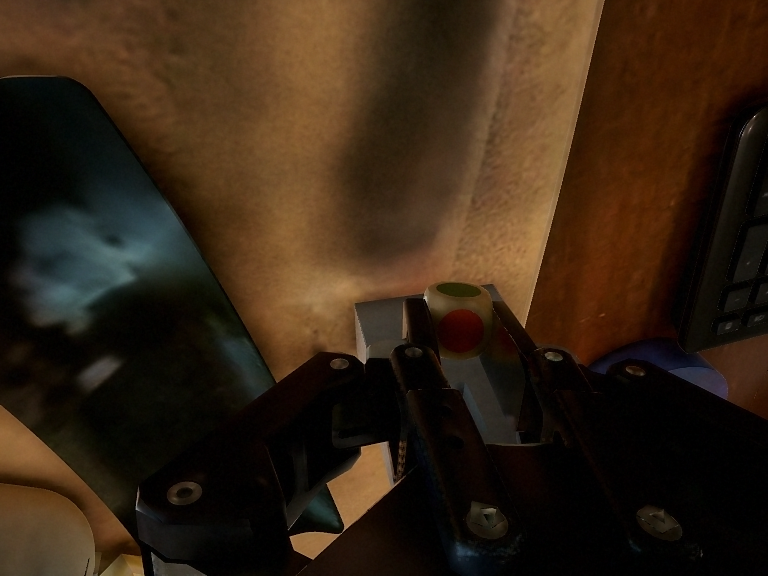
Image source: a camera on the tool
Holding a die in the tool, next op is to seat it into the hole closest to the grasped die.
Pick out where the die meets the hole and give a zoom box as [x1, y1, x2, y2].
[340, 250, 590, 500]
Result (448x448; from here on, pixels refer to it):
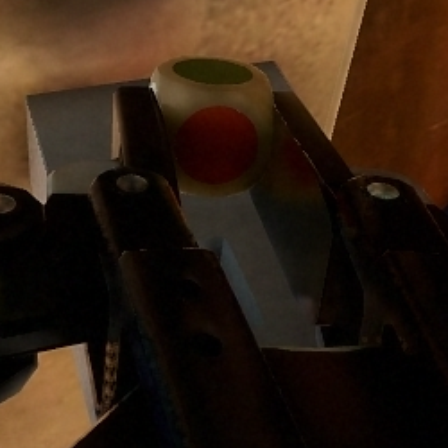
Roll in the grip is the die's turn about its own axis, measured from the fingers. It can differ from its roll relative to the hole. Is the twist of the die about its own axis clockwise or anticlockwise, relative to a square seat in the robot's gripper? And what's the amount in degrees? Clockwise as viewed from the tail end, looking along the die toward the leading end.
Clockwise, 1°
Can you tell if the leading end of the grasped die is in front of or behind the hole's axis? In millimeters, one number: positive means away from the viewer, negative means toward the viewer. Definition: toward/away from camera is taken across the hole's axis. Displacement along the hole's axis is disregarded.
5.1
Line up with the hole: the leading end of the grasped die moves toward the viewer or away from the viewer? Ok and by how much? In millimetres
Toward, 5.1 mm
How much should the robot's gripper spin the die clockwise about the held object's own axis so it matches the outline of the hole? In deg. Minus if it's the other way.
-11
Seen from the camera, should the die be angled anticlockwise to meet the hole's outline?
Yes
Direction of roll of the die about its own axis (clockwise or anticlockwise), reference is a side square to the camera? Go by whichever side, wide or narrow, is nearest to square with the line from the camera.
Anticlockwise
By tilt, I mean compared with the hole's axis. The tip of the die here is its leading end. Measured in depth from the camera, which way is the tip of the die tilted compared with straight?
Toward the camera
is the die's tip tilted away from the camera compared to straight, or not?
no
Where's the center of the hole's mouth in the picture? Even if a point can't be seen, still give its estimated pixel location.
(189, 288)
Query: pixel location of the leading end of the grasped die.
(201, 174)
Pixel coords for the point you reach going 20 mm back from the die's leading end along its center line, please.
(211, 76)
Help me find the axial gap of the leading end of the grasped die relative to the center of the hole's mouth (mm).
27.0 mm
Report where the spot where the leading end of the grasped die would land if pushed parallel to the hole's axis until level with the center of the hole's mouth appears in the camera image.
(192, 269)
